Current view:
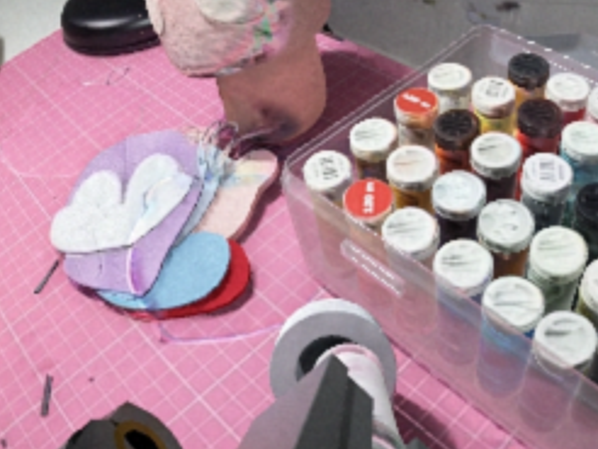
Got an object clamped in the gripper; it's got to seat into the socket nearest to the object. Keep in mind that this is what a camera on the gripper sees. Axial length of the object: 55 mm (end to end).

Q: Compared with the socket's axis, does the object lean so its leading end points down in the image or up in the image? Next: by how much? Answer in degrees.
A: Hard to tell from this view: somewhere between 23° up and 11° down. I'd look again from closer, or from another side.
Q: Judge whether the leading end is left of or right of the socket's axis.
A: right
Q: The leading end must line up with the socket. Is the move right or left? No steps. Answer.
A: left
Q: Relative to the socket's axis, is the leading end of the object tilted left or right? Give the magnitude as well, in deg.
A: Hard to tell from this view: somewhere between 12° left and 22° right. I'd look again from closer, or from another side.
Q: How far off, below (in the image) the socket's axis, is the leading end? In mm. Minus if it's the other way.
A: -0.5
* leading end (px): (348, 378)
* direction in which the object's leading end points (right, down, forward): [-0.02, -0.03, 1.00]
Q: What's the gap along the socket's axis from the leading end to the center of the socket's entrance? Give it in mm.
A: Can't tell exactly when looking along the axis: probably 0 to 13 mm. A look from the side would settle it.
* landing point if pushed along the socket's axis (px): (347, 371)
